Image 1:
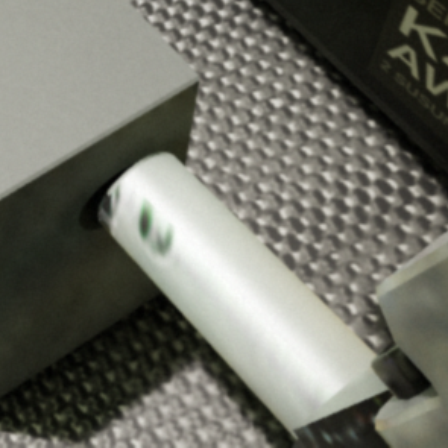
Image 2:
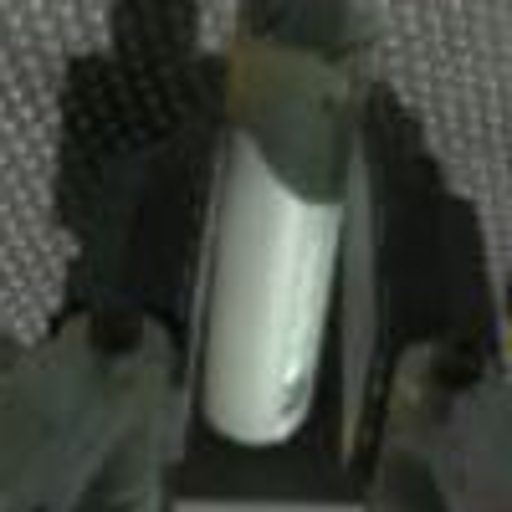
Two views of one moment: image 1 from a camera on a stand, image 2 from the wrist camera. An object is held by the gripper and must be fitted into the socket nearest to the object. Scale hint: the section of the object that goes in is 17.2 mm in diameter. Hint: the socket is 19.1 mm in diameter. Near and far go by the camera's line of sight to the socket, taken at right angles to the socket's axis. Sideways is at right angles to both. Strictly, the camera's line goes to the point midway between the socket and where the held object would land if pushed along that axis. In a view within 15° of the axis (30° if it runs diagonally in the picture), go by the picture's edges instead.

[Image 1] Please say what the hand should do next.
Tilt the object's rear end 4.5° to the left and 2.7° toward the viewer, pivoting on its leading end. Move the object 2.4 mm to the left and 4.3 mm away from the viewer. Then guide it straight in.
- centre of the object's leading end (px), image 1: (133, 185)
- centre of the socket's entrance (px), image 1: (122, 195)
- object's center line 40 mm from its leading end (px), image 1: (307, 367)
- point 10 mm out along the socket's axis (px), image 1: (156, 237)
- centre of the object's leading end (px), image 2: (254, 405)
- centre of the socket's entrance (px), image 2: (256, 389)
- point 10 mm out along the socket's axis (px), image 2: (267, 349)
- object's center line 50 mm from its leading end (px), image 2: (286, 160)
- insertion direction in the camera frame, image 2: [-0.21, 0.76, 0.62]
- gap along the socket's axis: 1.6 mm
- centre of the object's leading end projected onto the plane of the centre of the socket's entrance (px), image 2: (252, 411)
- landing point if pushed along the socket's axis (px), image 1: (128, 179)
